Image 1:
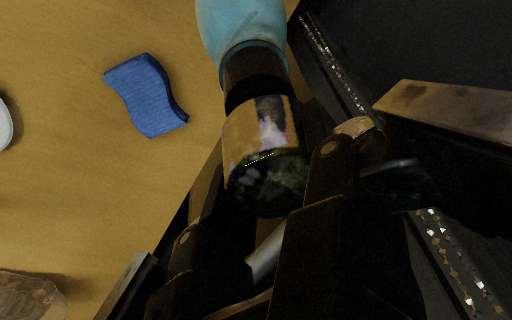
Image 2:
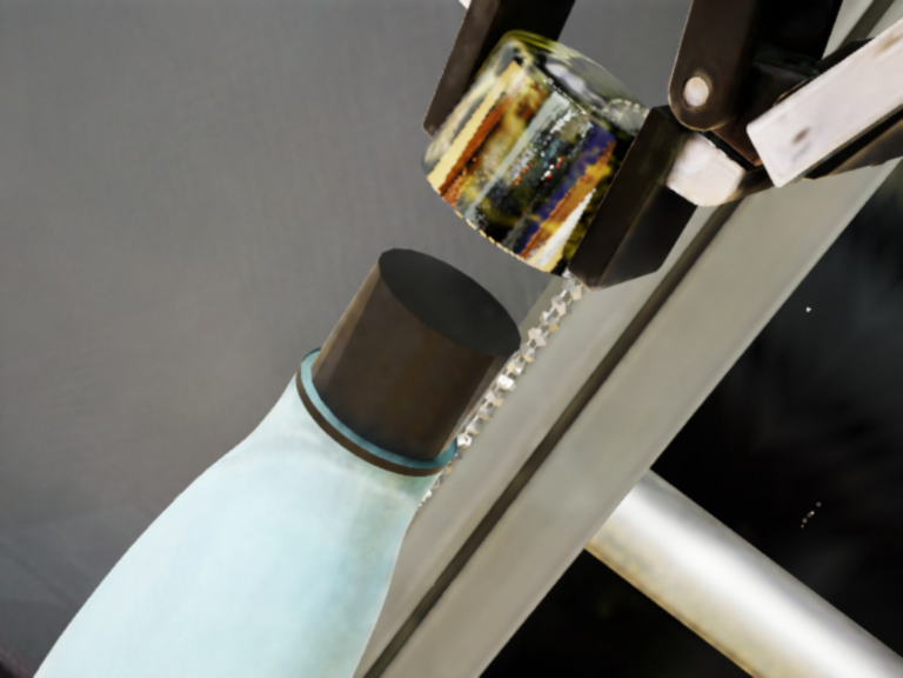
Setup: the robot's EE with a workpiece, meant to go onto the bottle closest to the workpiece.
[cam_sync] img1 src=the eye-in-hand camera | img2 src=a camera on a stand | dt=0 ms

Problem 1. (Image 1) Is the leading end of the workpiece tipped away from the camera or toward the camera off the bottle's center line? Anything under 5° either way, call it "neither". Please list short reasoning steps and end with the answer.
Leading end at (268, 133)
30 mm back along its center line: (281, 191)
If it were straight, that would be at (281, 188)
The difference has a component of 3.4 px away from the camera
At about 1.86 px/mm, that's 3.4 / 1.86 = 1.8 mm
Its back end leans asin(1.8 / 30) = 3° that way, so its leading end points toward the camera
Answer: neither
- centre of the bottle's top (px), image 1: (261, 106)
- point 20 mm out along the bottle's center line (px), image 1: (267, 133)
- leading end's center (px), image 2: (502, 214)
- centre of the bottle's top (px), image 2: (451, 300)
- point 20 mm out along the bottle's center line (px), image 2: (504, 220)
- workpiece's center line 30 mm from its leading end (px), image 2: (597, 88)
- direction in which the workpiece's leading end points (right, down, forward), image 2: [-0.56, 0.73, 0.38]
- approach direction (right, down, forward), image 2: [-0.51, 0.76, 0.41]
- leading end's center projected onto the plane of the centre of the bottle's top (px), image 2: (447, 297)
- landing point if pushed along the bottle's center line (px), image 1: (262, 105)
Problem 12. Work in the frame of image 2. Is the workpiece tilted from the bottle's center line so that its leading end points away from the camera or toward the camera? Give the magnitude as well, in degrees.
toward, 1°
